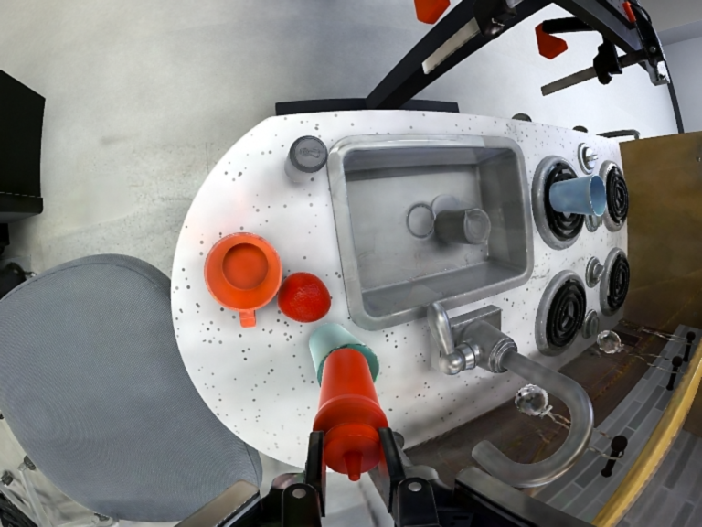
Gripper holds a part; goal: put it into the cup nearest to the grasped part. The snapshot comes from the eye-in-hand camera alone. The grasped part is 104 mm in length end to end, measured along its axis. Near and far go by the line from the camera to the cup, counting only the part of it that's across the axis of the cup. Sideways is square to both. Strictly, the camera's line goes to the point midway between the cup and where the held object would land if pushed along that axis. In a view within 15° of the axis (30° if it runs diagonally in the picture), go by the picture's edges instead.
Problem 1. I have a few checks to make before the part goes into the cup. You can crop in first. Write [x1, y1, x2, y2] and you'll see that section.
[260, 280, 450, 470]
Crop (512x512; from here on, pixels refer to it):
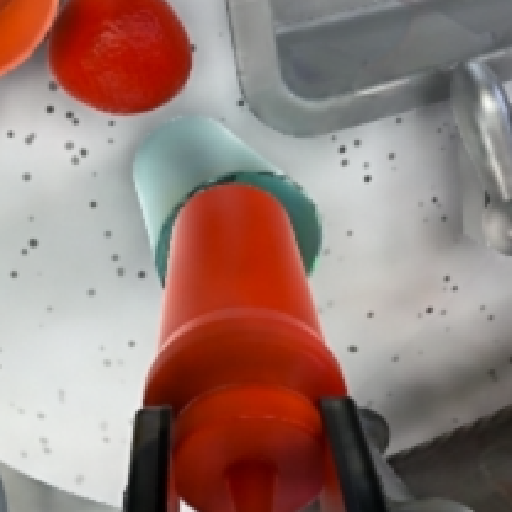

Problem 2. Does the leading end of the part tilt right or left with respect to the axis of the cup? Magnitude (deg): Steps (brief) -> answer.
Leading end at (232, 234)
50 mm back along its center line: (240, 343)
If it were straight, that would be at (299, 333)
The difference has a component of 54.0 px left
At about 4.81 px/mm, that's 54.0 / 4.81 = 11.2 mm
Its rear end leans asin(11.2 / 50) = 13° that way, so its leading end points right
Answer: right, 13 degrees

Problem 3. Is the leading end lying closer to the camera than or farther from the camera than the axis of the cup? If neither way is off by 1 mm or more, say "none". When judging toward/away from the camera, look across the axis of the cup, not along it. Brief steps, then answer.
Leading end at (232, 234), cup at (241, 250)
Gap along the axis ≈ 8.7 mm
Pushed straight in, it lands at (223, 221)
Its miss has a component of 34.1 px closer to the camera
Scale that way ≈ 3.13 px/mm
Offset = 34.1 / 3.13 = 10.9 mm
Answer: closer
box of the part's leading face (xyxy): [172, 181, 291, 285]
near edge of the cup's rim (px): (201, 188)
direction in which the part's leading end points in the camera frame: [-0.05, -0.14, 0.99]
